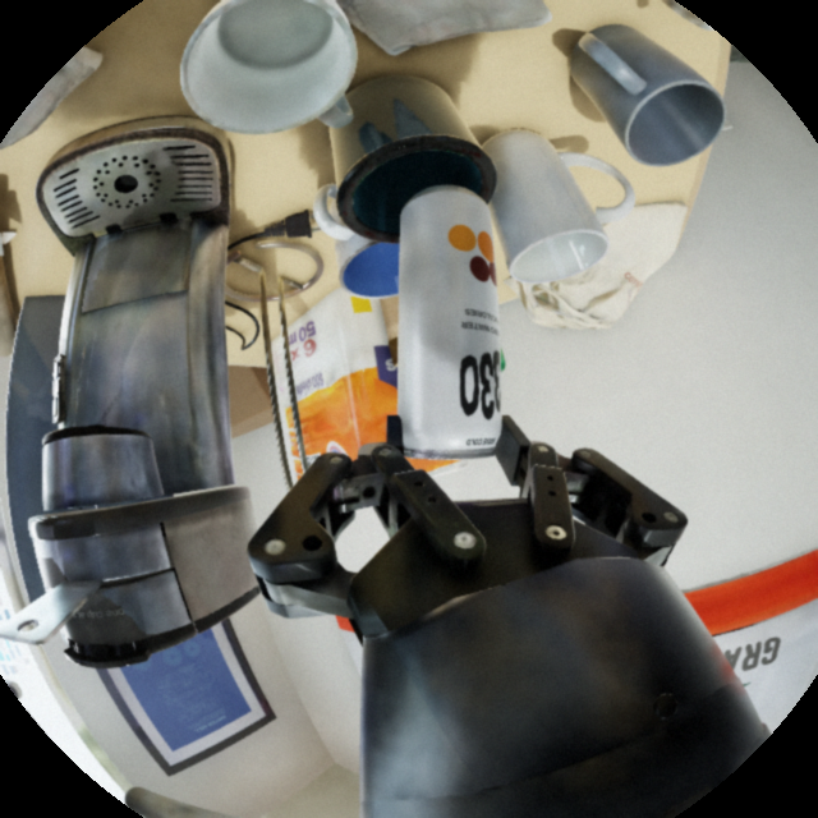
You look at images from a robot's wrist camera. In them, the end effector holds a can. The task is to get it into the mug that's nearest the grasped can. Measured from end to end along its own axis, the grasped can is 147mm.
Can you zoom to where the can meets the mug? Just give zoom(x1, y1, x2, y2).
zoom(210, 80, 680, 550)
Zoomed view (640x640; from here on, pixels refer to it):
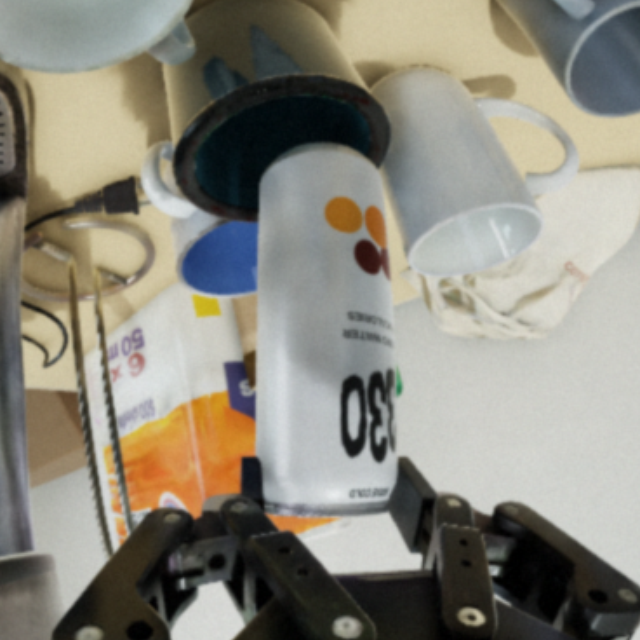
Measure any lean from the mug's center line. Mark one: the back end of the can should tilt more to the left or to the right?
right
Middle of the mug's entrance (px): (284, 161)
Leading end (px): (320, 173)
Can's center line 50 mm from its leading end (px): (326, 268)
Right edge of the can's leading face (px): (371, 168)
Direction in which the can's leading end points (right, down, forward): [-0.01, -1.00, 0.06]
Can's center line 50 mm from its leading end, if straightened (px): (351, 264)
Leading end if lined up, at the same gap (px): (290, 180)
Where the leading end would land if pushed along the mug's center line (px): (313, 154)
